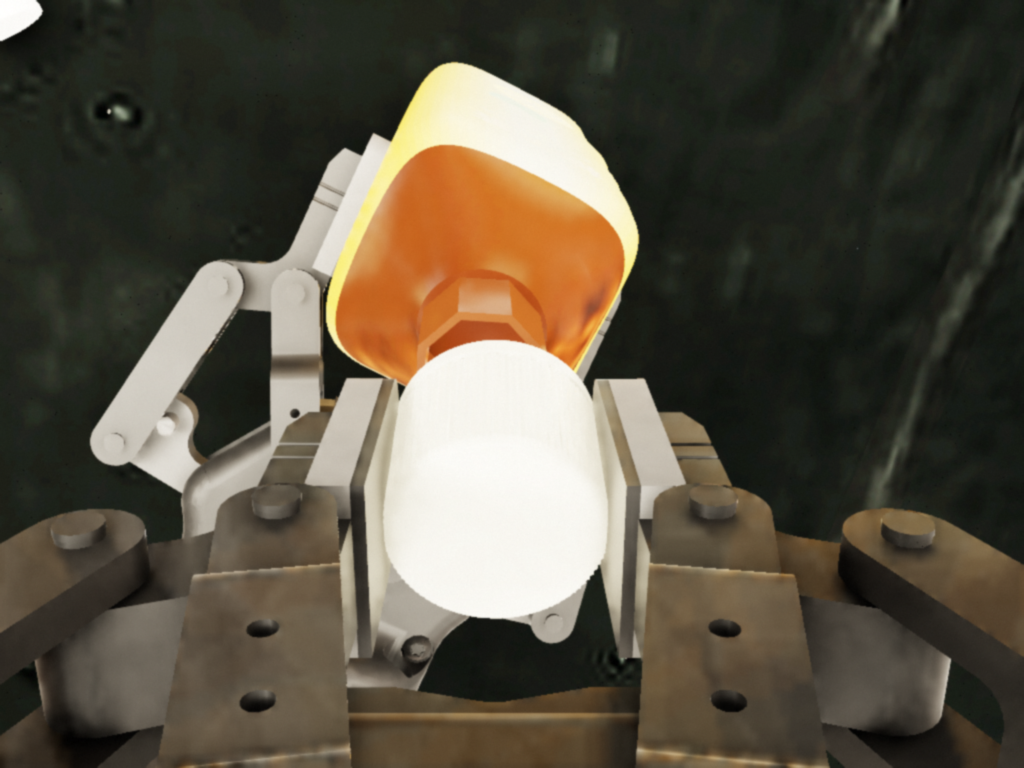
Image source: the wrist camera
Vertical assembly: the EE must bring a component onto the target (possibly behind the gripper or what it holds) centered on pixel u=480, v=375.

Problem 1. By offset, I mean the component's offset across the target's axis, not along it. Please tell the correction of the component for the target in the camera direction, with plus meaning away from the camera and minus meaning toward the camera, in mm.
+2 mm
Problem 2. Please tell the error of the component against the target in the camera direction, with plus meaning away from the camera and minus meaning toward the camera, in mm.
-2 mm
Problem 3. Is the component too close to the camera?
Yes.
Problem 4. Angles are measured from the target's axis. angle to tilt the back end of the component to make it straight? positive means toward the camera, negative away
+9.1°
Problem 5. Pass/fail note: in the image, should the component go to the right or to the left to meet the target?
To the left
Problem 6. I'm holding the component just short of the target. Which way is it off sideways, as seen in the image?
Right.
